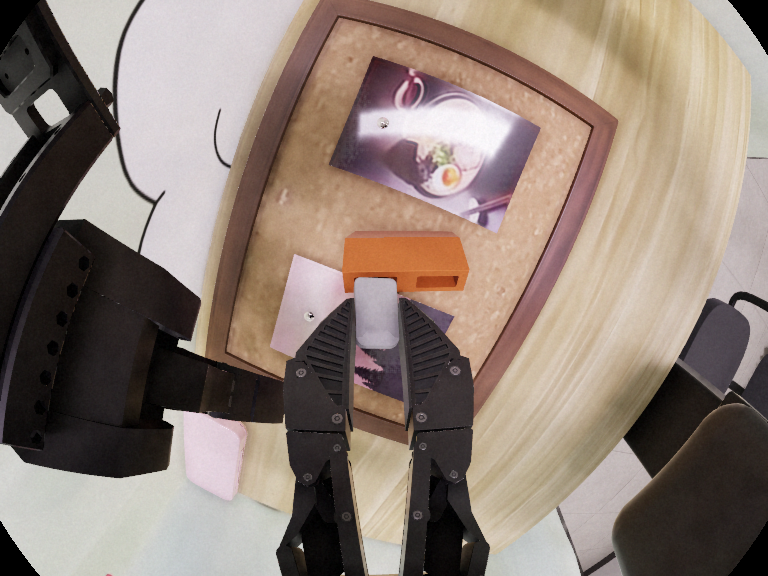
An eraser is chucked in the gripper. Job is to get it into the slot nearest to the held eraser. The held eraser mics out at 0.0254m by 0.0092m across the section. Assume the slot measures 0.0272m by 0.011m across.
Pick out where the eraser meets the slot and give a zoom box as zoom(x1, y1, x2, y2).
zoom(290, 240, 440, 390)
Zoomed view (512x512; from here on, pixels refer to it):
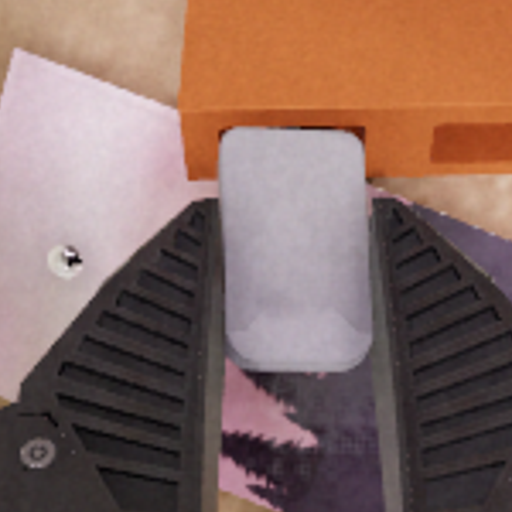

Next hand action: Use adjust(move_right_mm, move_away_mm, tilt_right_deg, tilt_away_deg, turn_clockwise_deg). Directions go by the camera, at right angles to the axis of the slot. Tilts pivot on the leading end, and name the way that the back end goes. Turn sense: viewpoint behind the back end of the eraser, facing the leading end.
adjust(0.6, 6.1, -1, -8, -8)

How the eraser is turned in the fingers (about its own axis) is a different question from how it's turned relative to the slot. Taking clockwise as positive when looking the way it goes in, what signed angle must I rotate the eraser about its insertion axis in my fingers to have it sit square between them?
-8°

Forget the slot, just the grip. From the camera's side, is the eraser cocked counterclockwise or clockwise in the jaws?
clockwise

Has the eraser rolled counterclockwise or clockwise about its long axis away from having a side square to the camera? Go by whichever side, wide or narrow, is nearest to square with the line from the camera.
Clockwise

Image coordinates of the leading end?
(289, 141)

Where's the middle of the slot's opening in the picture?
(292, 146)

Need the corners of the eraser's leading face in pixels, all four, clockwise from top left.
(225, 123), (358, 129), (349, 157), (221, 152)

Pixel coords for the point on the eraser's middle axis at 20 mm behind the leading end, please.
(293, 238)

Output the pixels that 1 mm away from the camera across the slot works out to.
3.6

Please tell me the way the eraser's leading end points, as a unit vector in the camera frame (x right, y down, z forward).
[-0.05, -0.84, 0.54]

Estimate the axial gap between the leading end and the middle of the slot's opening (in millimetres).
4.1

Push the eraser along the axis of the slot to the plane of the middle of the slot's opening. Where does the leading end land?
(288, 124)

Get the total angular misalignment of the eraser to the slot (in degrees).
8
